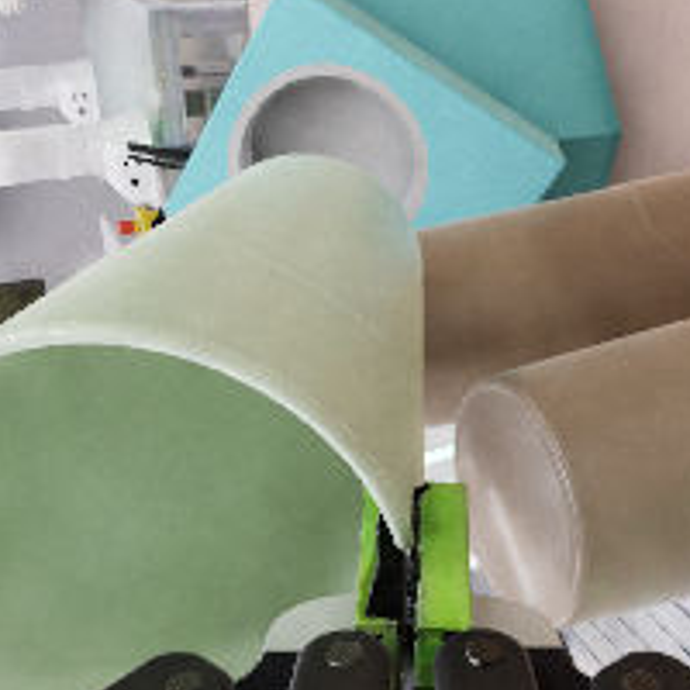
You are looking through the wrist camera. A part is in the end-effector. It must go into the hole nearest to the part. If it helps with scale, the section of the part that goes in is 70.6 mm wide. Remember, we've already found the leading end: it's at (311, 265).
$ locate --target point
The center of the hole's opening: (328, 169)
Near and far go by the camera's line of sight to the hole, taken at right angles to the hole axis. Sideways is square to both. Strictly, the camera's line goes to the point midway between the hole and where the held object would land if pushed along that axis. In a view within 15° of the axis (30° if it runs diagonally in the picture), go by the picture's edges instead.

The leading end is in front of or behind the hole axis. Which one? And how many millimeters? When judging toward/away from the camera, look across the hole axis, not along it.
in front, 4.0 mm
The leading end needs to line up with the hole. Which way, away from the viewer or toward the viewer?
away
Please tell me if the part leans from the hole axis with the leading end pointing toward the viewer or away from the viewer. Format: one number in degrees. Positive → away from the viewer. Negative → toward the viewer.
0
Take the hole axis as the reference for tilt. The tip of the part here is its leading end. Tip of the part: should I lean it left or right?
Left.
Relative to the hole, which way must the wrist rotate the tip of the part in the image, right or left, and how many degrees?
Left, 4 degrees
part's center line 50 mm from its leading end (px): (278, 328)
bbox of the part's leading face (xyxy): [202, 153, 421, 366]
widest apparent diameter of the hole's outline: 183 px
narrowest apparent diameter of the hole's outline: 174 px
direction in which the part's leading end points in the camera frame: [0.08, -0.46, 0.88]
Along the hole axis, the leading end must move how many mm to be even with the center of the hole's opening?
Can't tell exactly from this far: about 81 to 122 mm. A closer look would settle it.
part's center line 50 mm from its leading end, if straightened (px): (289, 333)
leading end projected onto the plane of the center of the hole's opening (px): (343, 164)
